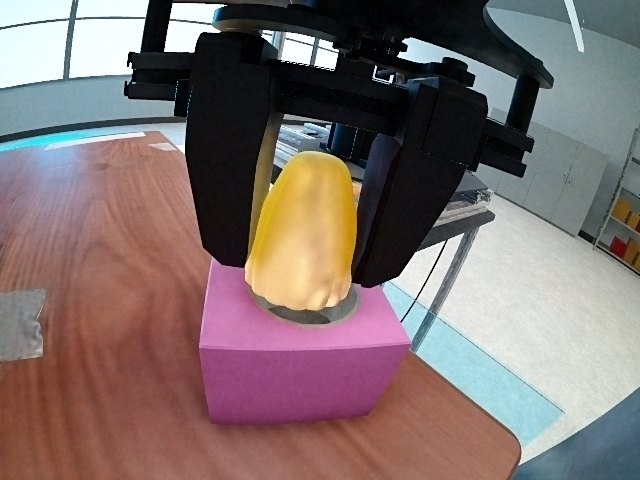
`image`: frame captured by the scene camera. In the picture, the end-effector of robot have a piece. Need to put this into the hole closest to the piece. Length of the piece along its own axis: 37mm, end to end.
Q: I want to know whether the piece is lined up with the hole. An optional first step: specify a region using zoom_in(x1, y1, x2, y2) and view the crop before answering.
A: zoom_in(160, 80, 480, 400)
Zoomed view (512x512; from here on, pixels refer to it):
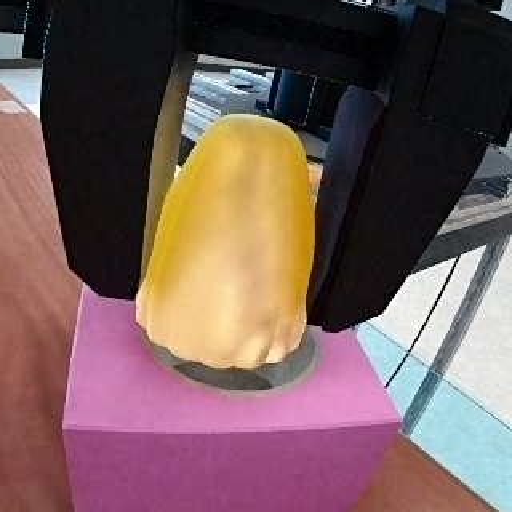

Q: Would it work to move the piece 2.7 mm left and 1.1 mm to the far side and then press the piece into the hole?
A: No. That move goes the wrong way. Tilt the piece's top 4.8 degrees to the near side, pivoting on its leading end. Shift the piece 2.7 mm right and 1.1 mm to the far side. Then guide it straight in.
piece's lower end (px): [220, 319]
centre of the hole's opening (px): [233, 329]
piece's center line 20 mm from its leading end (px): [240, 218]
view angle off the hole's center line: 53.0 degrees
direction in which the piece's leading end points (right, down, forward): [-0.20, 0.90, 0.39]
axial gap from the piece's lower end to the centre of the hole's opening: 2.5 mm
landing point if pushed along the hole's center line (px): [218, 330]
